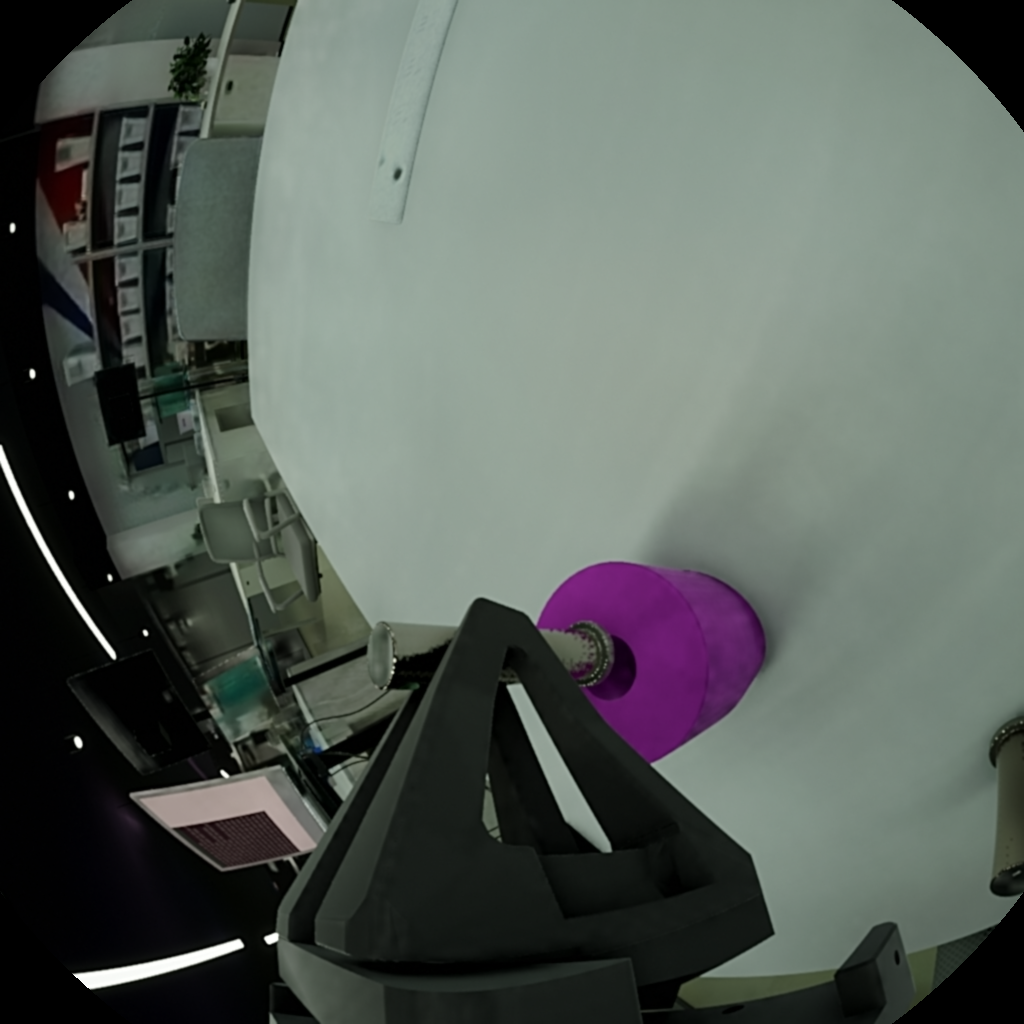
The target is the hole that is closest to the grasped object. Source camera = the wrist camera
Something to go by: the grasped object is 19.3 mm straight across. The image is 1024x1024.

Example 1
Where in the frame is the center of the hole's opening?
(606, 667)
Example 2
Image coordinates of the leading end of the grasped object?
(589, 653)
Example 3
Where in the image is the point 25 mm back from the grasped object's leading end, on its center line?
(525, 656)
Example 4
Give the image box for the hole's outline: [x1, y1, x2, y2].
[580, 634, 636, 700]
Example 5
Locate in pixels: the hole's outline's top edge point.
(602, 634)
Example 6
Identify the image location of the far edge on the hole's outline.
(580, 671)
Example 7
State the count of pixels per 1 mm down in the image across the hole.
3.0
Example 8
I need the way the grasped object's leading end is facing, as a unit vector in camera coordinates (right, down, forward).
[0.76, 0.19, 0.62]
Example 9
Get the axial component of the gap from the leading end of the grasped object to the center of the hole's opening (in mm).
17.6 mm
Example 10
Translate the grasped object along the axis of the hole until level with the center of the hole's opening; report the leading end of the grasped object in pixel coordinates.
(620, 649)
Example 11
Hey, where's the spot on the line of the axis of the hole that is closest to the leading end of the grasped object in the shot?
(574, 673)
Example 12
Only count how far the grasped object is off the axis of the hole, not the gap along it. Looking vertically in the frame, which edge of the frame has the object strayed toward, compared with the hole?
The top edge
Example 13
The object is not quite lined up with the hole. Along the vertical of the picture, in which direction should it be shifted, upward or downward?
Downward
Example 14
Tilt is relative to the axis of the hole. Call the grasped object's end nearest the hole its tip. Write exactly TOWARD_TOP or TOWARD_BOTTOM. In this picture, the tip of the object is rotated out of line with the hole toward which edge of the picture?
TOWARD_BOTTOM
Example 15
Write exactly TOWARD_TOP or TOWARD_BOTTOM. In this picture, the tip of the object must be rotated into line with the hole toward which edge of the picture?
TOWARD_TOP
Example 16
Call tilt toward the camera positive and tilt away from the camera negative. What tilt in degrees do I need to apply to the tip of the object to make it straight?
-3°
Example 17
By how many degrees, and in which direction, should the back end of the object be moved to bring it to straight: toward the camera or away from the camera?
3°, toward the camera
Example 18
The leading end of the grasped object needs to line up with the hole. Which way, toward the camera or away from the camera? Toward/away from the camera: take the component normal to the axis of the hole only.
Away
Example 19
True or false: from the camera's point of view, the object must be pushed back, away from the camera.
True
